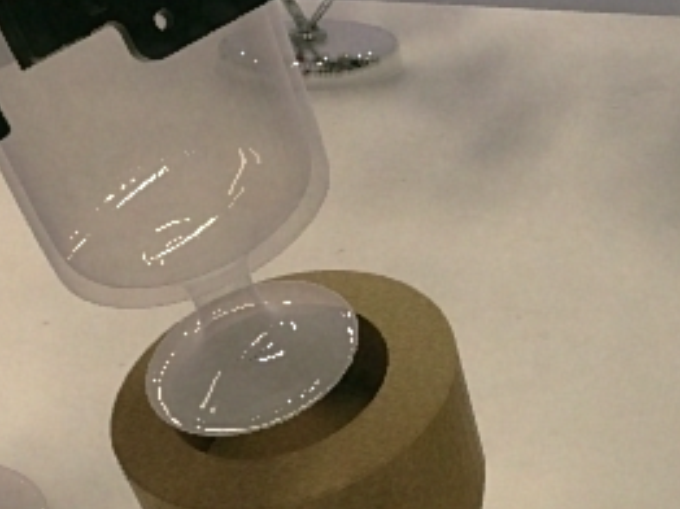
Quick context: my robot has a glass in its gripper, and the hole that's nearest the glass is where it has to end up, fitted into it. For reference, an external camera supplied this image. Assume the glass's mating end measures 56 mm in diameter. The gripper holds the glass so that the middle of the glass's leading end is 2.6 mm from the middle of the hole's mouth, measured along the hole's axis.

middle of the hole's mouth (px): (274, 376)
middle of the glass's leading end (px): (252, 360)
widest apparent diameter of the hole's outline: 230 px
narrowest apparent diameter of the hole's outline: 142 px
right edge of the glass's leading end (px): (355, 318)
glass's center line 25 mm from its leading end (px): (219, 283)
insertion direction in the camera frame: [0.34, 0.77, 0.53]
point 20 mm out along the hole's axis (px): (251, 314)
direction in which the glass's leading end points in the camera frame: [0.36, 0.77, 0.53]
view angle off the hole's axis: 52°
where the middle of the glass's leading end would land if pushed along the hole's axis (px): (255, 368)
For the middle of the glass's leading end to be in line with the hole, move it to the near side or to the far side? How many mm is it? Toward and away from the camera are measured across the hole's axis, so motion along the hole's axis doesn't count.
6 mm to the near side
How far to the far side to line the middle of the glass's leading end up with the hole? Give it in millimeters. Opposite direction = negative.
-6
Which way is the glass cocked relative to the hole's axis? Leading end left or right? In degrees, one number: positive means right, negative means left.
1
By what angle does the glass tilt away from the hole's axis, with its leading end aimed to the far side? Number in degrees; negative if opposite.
0
